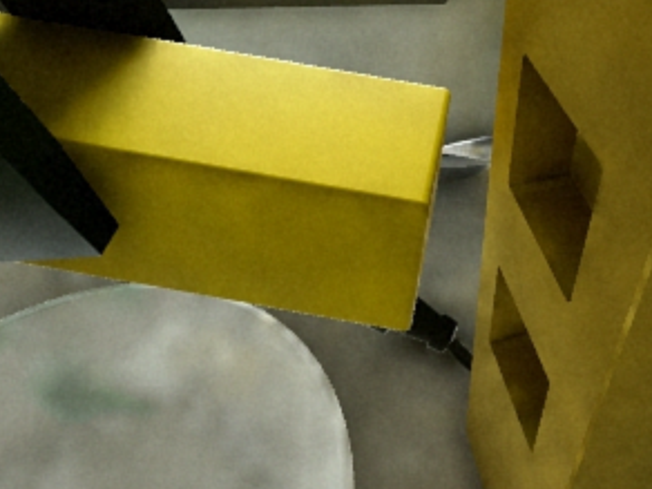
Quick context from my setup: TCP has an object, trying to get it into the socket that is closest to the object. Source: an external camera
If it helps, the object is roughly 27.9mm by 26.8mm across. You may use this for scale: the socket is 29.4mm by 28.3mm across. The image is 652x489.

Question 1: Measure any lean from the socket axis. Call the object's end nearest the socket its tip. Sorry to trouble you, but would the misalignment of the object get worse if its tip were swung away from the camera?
No
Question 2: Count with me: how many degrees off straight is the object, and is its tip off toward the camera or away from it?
12 degrees, toward the camera.
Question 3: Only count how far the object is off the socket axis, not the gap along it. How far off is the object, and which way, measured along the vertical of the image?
2 mm toward the bottom
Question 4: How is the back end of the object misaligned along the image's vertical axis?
Tilted up
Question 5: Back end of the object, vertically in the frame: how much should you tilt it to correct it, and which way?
20°, down
